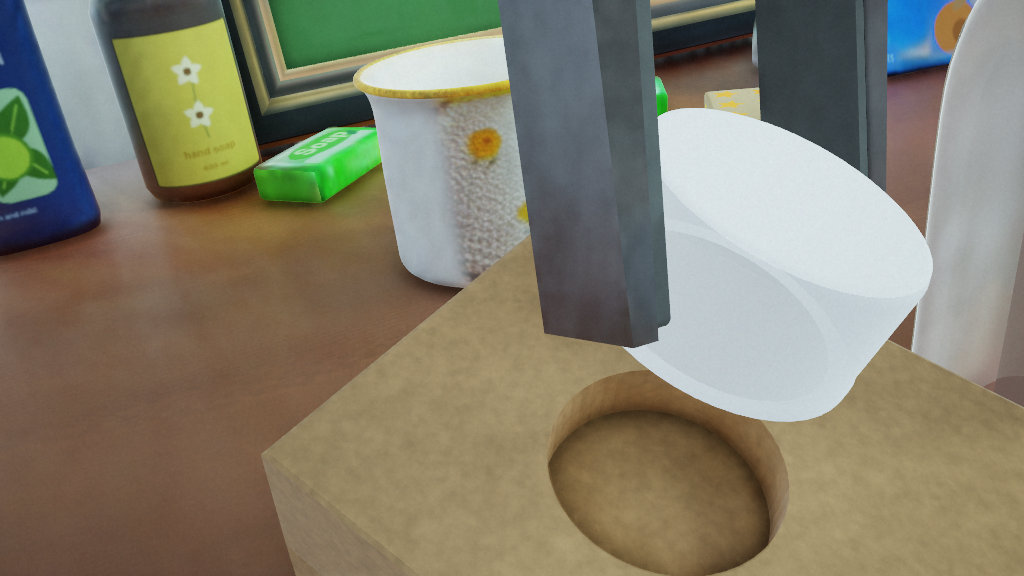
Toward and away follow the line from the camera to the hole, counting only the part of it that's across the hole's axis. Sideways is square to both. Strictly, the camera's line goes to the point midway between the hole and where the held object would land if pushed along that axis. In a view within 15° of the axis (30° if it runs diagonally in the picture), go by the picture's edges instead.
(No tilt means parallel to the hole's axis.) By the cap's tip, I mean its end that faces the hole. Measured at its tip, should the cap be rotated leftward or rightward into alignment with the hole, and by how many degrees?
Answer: Rightward, 12.6°
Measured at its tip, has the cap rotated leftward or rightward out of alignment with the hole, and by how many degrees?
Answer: Leftward, 12.6°
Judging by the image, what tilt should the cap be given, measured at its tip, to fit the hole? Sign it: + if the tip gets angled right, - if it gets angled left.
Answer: 12.6°
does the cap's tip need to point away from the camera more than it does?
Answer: yes
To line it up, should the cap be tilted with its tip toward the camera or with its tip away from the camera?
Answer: Tilt it 10.5° with its tip away from the camera.
